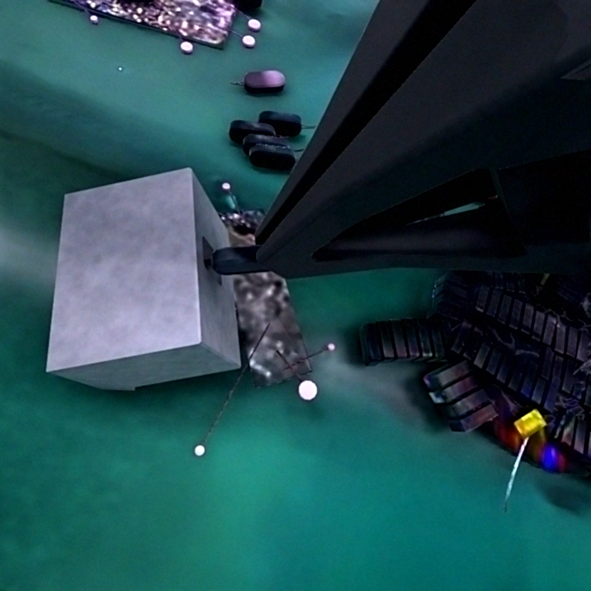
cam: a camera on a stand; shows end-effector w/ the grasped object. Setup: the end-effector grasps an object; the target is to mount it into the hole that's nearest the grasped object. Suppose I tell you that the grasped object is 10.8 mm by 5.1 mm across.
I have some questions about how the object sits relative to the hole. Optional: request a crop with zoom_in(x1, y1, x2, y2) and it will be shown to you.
zoom_in(180, 210, 290, 320)
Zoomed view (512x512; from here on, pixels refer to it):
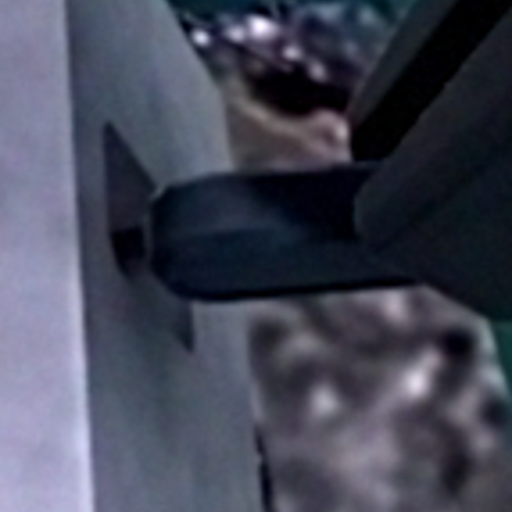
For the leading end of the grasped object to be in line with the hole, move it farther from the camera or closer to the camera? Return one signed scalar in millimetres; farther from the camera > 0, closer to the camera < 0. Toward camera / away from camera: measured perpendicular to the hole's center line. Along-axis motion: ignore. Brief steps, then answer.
Leading end at (147, 246), hole at (151, 241)
Gap along the axis ≈ 0.4 mm
Pushed straight in, it lands at (141, 247)
Its miss has a component of 11.2 px closer to the camera
Scale that way ≈ 4.31 px/mm
Offset = 11.2 / 4.31 = 2.6 mm
Answer: 2.6
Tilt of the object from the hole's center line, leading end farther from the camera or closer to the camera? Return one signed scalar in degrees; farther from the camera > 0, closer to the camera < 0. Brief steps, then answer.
If it were straight, the object would be seen about 75° from end-on
It's seen about 84° from end-on
Its tail end leans 84 - 75 = 9° farther from the camera, so its leading end points closer to the camera
Answer: -9
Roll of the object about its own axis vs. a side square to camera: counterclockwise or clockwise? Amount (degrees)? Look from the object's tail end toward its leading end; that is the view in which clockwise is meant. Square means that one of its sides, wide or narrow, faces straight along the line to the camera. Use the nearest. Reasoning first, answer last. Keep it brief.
Across its leading end, its midline runs from (145, 208) to (149, 283)
Square to the camera, that would run from (143, 205) to (152, 286)
So it's rolled about 23° clockwise
Answer: Clockwise, 23°
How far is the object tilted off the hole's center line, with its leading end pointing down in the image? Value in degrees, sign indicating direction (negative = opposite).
-7
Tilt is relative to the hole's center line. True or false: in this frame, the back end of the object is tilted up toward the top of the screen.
False
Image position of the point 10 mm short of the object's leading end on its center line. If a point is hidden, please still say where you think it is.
(308, 233)
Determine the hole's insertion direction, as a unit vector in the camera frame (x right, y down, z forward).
[-0.98, 0.19, 0.06]
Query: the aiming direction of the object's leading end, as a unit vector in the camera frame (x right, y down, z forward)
[-0.99, 0.09, -0.11]
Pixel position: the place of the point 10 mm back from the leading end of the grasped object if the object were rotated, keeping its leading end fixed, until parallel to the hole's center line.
(302, 215)
